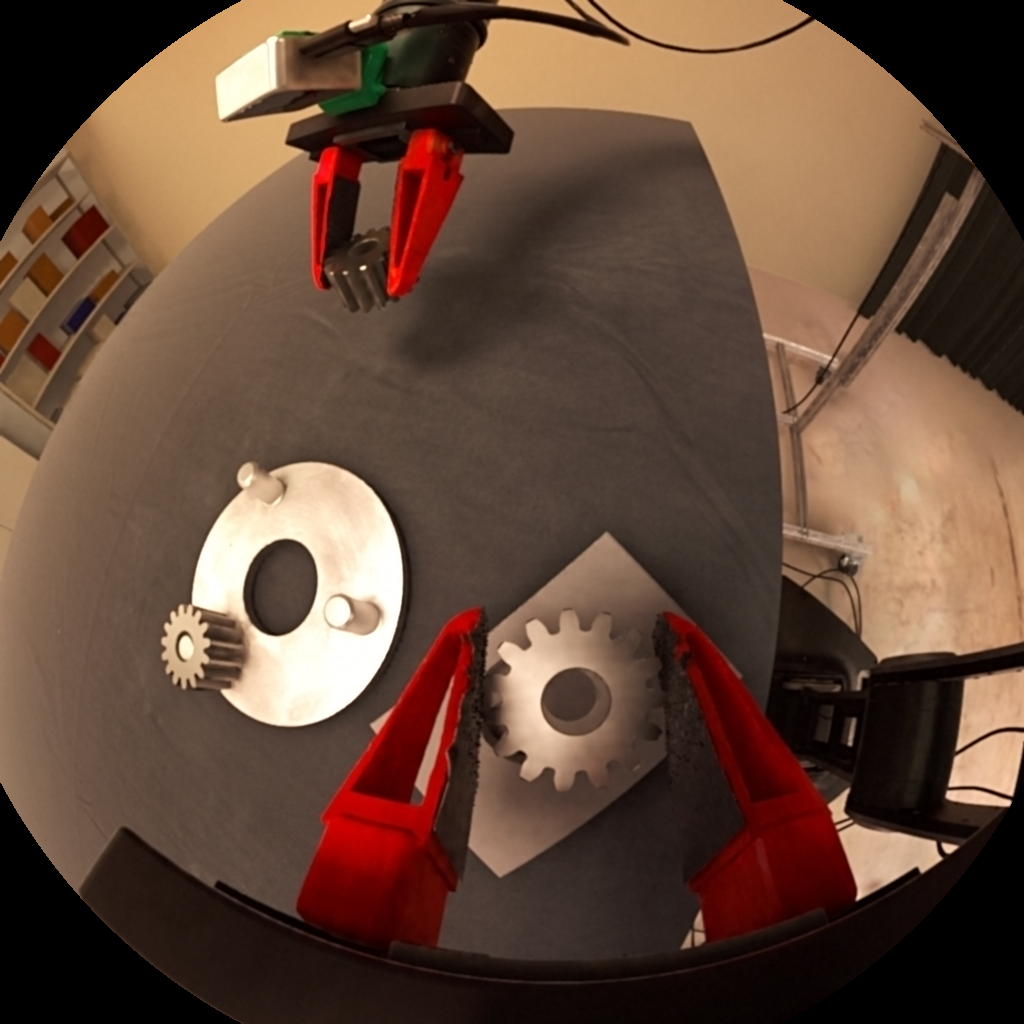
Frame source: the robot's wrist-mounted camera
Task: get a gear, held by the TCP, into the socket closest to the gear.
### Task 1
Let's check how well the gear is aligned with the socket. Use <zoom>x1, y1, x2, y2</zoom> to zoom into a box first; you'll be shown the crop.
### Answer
<zoom>380, 510, 740, 870</zoom>
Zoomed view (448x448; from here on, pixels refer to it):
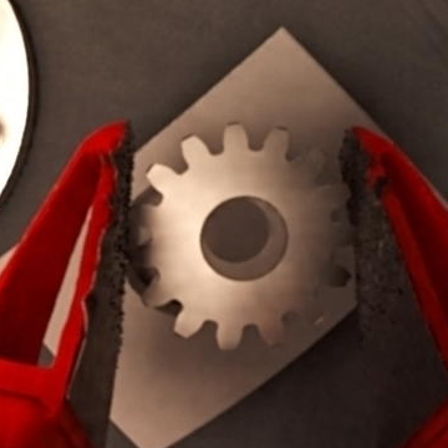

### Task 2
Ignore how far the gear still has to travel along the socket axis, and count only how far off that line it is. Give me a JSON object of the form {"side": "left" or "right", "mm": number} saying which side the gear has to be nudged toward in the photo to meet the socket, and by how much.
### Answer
{"side": "left", "mm": 10}

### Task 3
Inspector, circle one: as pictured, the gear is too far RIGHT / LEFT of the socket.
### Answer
Right

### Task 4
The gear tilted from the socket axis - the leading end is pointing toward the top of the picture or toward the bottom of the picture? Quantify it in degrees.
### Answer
down, 1°

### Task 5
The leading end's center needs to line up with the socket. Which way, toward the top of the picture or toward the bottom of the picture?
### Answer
down

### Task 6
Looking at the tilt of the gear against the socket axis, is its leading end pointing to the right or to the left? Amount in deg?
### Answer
left, 1°
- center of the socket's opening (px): [195, 246]
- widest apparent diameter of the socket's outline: 156 px
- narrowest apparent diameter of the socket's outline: 149 px
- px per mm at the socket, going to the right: 3.5
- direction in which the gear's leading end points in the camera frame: [0.09, 0.39, 0.92]

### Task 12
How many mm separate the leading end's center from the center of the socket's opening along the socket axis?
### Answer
Unclear from nearly end-on: about 18 to 34 mm. A side view would settle it.
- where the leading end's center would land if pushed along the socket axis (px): [231, 222]
